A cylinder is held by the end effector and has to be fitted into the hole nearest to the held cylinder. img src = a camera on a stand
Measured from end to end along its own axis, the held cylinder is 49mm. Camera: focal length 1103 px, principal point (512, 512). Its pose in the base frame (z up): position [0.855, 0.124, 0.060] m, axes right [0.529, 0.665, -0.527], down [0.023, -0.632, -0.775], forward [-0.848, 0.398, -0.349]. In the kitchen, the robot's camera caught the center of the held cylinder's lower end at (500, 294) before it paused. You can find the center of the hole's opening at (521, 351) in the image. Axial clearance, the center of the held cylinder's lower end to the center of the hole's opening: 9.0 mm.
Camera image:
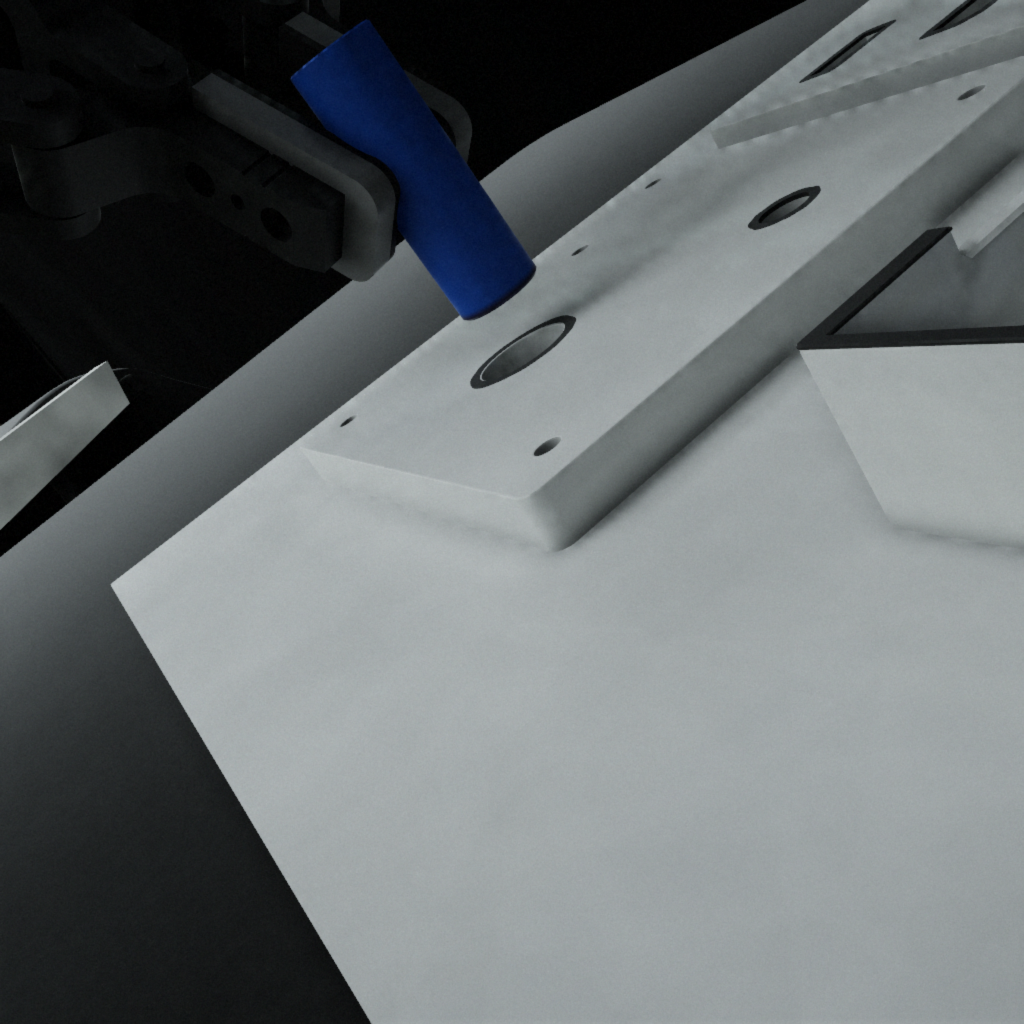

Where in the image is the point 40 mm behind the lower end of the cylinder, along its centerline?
(362, 97)
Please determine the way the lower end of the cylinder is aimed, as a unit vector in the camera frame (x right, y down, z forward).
[0.57, 0.74, 0.36]
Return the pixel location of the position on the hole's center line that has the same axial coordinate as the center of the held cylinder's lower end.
(494, 308)
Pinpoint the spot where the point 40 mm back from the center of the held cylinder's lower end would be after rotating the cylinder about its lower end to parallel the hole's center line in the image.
(372, 90)
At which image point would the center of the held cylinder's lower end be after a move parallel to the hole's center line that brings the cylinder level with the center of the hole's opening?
(527, 336)
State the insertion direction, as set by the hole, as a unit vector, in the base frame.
[0.00, 0.00, -1.00]
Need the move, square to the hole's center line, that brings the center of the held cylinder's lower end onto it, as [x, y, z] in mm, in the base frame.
[5.1, -5.5, 0.0]
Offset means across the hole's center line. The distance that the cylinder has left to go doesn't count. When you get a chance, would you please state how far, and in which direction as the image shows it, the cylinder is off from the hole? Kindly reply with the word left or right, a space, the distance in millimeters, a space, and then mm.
right 2.2 mm
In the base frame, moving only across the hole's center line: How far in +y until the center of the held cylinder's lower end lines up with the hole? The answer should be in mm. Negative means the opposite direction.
-5.5
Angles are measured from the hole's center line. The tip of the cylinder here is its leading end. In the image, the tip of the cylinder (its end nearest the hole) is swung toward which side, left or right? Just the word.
right
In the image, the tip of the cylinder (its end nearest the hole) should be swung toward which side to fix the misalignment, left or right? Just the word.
left
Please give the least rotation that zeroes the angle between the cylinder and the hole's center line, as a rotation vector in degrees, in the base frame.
[-3, 1, 0]
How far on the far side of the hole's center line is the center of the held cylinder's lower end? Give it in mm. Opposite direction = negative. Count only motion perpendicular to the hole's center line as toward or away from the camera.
7.2
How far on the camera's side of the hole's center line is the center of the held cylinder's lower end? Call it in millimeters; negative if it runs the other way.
-7.2
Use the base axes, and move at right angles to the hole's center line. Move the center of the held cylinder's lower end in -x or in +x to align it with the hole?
+x
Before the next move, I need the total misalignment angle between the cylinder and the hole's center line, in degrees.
3°
